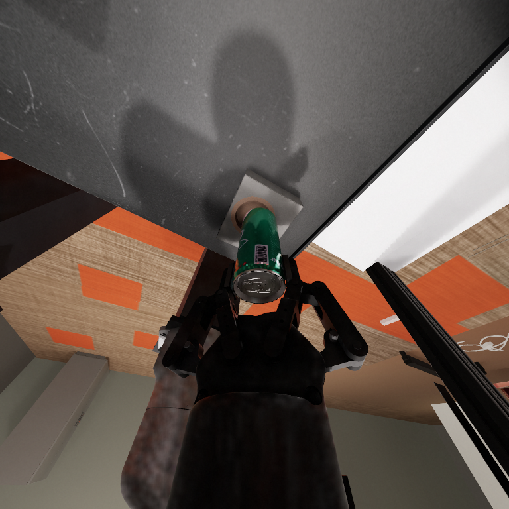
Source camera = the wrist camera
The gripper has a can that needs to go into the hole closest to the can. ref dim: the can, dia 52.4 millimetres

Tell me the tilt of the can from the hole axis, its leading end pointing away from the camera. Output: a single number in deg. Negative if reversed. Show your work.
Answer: If it were straight, the can would be seen about 28° from end-on
It's seen about 29° from end-on
Its rear end leans 29 - 28 = 1° farther from the camera, so its leading end points closer to the camera
=> -1

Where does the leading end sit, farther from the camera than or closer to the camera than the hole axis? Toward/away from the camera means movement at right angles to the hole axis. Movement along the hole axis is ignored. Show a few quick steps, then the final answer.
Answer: Leading end at (259, 221), hole at (253, 218)
Gap along the axis ≈ 1.9 mm
Pushed straight in, it lands at (259, 220)
Its miss has a component of 1.7 px farther from the camera
Scale that way ≈ 0.58 px/mm
Offset = 1.7 / 0.58 = 2.9 mm
=> farther

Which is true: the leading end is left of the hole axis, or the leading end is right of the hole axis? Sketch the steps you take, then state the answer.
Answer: Leading end at (259, 221), hole at (253, 218)
Gap along the axis ≈ 1.9 mm
Pushed straight in, it lands at (259, 220)
Its miss has a component of 6.6 px right
Scale that way ≈ 0.64 px/mm
Offset = 6.6 / 0.64 = 10.3 mm
=> right
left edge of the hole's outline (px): (235, 217)
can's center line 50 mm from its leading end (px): (259, 239)
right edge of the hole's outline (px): (271, 219)
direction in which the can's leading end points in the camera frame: [0.03, -0.65, 0.76]
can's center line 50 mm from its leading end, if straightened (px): (259, 238)
